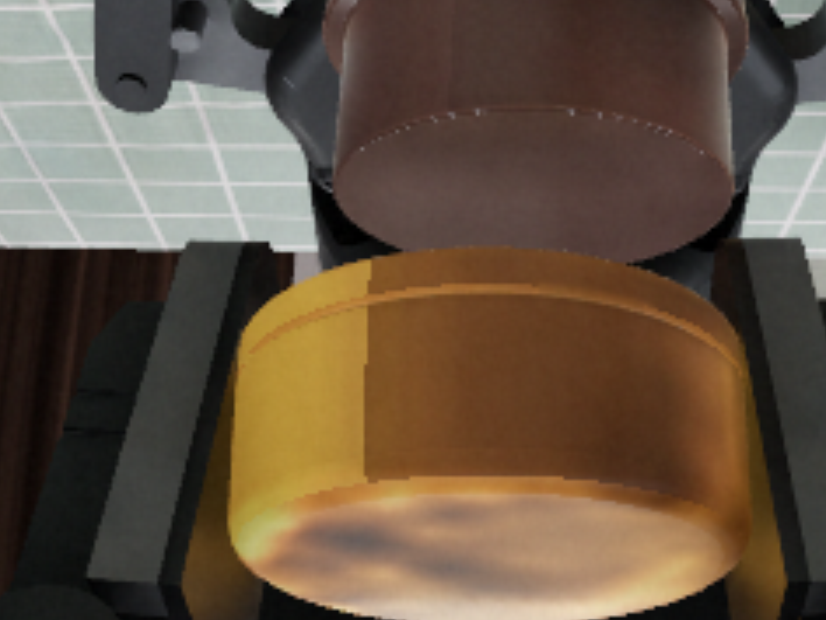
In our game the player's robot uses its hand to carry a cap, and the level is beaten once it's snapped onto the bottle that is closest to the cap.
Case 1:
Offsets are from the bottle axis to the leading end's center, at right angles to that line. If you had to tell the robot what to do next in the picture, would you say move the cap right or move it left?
I'd say move it right.

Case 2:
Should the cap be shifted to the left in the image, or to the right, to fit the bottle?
It should be shifted to the right.

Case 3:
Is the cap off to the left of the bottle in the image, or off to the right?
It's off to the left.

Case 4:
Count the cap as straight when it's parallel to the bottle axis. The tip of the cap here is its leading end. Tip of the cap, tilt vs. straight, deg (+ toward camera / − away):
-7.7°

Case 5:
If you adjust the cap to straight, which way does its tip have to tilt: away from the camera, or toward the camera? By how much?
Toward the camera, 7.7 degrees

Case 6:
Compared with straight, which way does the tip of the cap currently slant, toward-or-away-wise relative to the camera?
Away from the camera

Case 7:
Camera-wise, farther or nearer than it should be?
Nearer

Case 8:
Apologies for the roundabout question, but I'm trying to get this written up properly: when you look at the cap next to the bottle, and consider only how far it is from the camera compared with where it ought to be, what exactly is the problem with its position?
It's too close to the camera

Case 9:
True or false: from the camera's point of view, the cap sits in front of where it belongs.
True
